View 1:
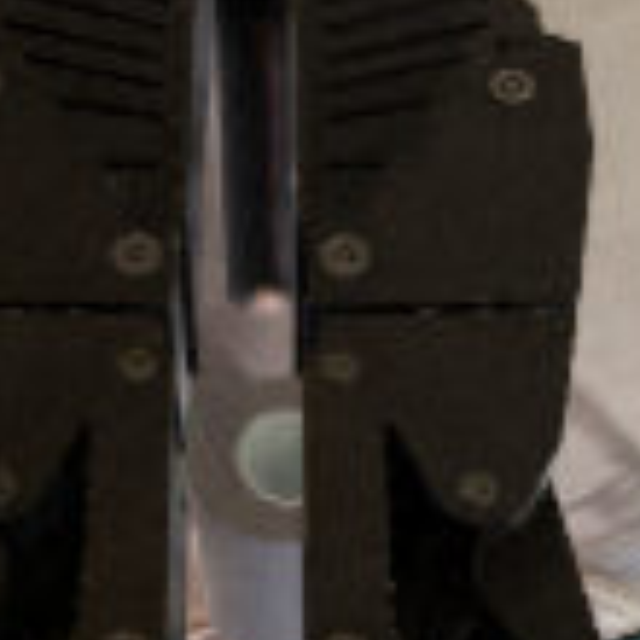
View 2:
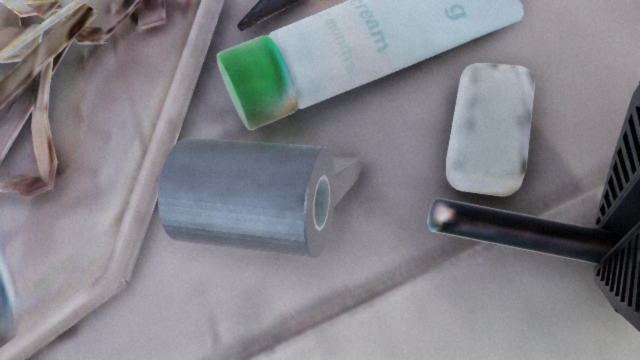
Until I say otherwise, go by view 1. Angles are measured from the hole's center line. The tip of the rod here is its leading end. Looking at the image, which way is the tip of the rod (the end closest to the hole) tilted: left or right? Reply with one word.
left

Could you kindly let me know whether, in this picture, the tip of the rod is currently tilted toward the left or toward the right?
The tip is tilted toward the left.

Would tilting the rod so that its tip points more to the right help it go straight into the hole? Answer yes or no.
yes

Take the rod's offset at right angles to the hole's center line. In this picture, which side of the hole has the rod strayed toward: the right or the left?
It has strayed toward the left.

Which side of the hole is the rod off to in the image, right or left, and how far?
Left, 3.2 mm

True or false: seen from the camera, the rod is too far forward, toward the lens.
False

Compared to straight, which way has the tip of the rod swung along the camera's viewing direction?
Toward the camera

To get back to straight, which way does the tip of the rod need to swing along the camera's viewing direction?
Away from the camera

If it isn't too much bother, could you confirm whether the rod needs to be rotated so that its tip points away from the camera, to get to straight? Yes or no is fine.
Yes
